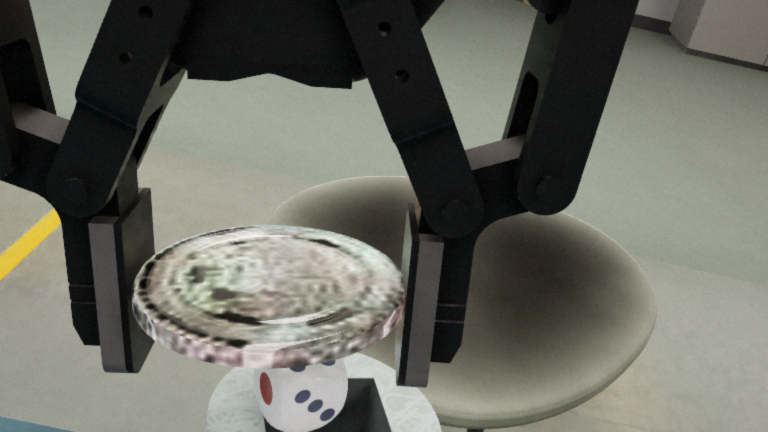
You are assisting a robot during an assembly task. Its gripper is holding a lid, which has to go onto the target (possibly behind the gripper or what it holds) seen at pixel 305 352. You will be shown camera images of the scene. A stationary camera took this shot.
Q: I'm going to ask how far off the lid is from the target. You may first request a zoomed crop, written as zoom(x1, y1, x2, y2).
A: zoom(80, 42, 470, 432)
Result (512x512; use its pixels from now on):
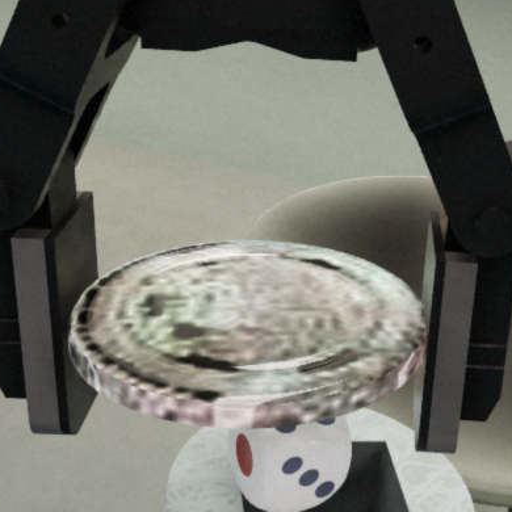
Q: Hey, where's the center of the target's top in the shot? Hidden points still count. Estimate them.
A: [296, 408]
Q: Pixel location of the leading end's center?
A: [252, 328]
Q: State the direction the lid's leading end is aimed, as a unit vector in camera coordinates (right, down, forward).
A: [-0.06, 0.92, 0.38]
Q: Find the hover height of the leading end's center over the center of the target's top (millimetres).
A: 15 mm
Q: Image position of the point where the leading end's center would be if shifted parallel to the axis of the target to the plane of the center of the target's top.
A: [241, 398]
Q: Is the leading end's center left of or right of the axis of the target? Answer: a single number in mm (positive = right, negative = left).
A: -10
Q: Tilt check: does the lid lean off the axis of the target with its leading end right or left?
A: right
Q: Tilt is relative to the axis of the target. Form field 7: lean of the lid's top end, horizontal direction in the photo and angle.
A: Left, 8°
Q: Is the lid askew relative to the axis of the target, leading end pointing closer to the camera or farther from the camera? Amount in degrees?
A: closer, 6 deg
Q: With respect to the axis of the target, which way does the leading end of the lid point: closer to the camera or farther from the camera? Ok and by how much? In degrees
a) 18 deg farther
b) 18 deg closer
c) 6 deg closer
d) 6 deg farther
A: c
